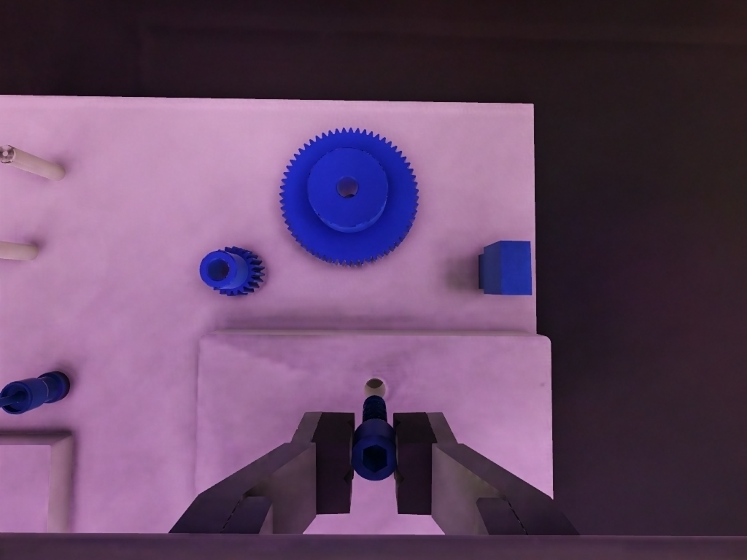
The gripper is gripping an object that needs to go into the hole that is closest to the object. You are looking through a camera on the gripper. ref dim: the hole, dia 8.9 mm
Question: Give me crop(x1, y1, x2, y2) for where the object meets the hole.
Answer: crop(300, 340, 430, 470)
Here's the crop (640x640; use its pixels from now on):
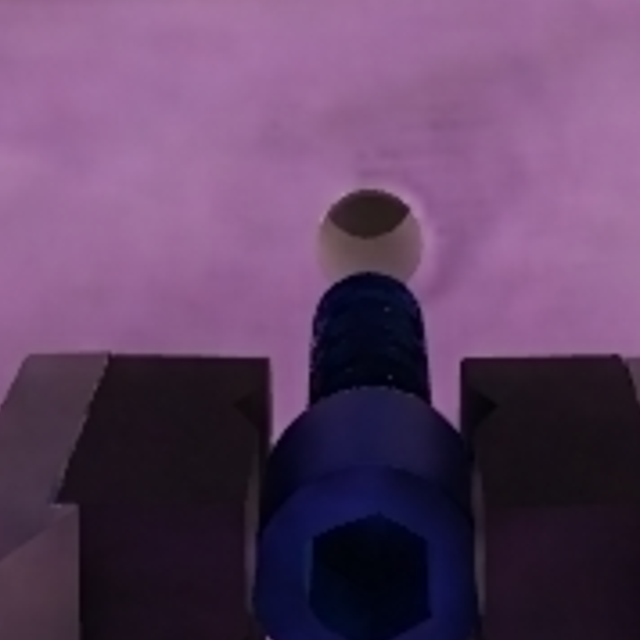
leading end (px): [368, 322]
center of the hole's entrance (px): [369, 243]
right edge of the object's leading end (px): [424, 320]
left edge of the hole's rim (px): [316, 245]
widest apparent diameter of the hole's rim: 106 px
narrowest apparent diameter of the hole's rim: 104 px
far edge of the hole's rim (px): [371, 296]
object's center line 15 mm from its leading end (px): [367, 443]
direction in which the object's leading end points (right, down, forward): [0.01, -0.04, 1.00]
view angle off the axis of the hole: 20°
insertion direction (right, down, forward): [-0.01, 0.03, 1.00]
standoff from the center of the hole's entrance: 16.3 mm
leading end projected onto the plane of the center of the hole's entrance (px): [365, 241]
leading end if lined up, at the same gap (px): [373, 324]
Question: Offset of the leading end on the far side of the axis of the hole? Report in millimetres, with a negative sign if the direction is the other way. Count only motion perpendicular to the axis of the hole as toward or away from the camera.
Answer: -0.2
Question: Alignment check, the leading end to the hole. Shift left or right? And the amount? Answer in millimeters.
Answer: right, 0.4 mm
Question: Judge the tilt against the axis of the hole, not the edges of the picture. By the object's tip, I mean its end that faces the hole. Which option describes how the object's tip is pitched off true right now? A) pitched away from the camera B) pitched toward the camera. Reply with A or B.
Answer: B
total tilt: 4°
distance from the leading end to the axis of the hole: 0.4 mm
